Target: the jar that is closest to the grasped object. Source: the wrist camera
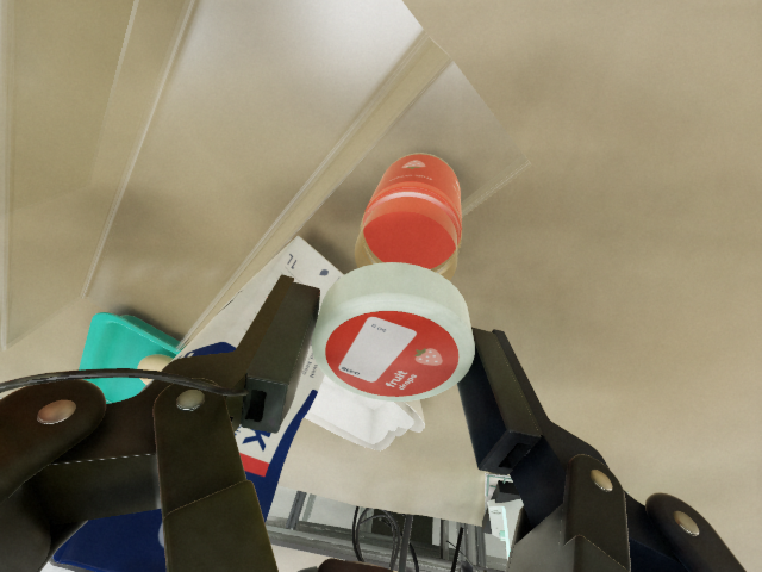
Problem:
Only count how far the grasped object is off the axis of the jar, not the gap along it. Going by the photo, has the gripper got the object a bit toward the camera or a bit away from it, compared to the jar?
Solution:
A bit away from the camera, 4.4 mm.

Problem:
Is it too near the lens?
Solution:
No

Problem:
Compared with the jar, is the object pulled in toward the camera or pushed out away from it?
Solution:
Pushed out

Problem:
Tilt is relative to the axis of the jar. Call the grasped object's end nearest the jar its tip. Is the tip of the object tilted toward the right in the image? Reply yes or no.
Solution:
no

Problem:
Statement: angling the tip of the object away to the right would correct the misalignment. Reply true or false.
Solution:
true

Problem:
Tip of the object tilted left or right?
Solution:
Left
